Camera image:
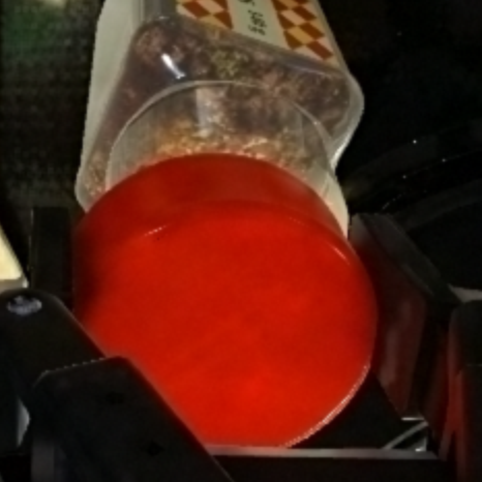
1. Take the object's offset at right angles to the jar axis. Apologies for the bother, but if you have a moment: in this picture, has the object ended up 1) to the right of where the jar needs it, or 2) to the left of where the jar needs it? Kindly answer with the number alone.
2
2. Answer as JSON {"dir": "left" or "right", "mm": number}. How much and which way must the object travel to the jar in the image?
{"dir": "right", "mm": 6}
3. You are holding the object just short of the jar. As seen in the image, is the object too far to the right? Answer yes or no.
No
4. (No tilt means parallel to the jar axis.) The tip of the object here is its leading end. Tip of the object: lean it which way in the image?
Right
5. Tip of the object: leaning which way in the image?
Left
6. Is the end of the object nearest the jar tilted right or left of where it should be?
left
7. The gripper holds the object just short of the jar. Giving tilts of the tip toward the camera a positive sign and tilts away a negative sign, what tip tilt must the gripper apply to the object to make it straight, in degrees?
+9.2°
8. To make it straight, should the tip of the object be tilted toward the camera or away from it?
The tip should be tilted 9.2° toward the camera.
